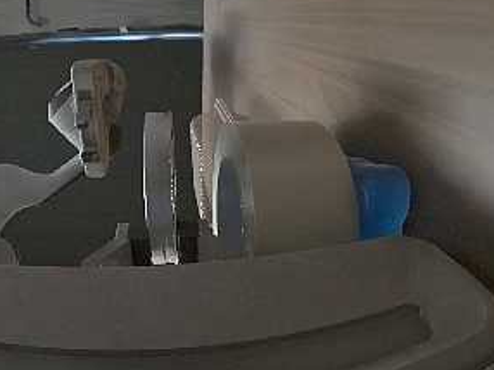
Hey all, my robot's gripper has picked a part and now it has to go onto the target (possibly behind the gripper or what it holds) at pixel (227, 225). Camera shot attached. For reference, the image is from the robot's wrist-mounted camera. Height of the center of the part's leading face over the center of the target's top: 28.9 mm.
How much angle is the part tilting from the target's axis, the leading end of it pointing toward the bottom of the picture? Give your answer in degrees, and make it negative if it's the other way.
-1
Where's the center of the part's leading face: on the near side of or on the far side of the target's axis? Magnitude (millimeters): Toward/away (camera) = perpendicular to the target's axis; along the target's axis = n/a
Can't tell exactly from this view: probably between 3.0 mm to the near side and 19.0 mm to the far side. A closer look or another angle would help.
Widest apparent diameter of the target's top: 209 px
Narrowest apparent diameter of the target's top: 40 px
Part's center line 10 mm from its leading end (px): [156, 188]
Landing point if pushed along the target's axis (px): [225, 185]
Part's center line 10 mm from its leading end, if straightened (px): [156, 187]
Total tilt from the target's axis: 1°
